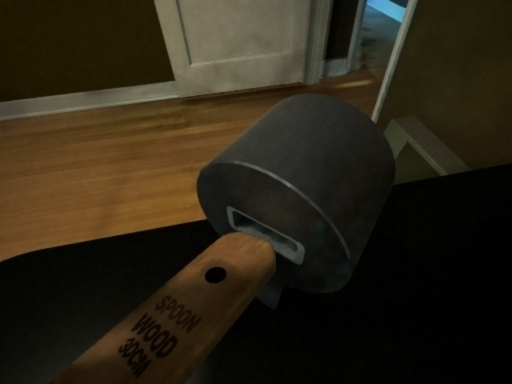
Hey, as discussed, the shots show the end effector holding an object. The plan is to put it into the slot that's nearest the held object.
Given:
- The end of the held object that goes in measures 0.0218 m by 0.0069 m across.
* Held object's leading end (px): (257, 242)
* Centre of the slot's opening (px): (263, 234)
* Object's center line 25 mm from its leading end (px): (207, 292)
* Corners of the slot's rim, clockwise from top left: (231, 208), (298, 244), (295, 261), (234, 227)
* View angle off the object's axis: 51°
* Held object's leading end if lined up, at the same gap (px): (257, 242)
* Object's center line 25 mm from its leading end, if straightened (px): (210, 304)
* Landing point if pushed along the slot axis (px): (263, 235)
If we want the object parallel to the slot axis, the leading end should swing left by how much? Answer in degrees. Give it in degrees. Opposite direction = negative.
6
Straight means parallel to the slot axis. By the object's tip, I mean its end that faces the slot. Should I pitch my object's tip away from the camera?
No.
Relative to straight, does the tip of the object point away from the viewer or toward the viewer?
away
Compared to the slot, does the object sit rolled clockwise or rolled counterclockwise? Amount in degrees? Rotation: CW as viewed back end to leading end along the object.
Counterclockwise, 12°
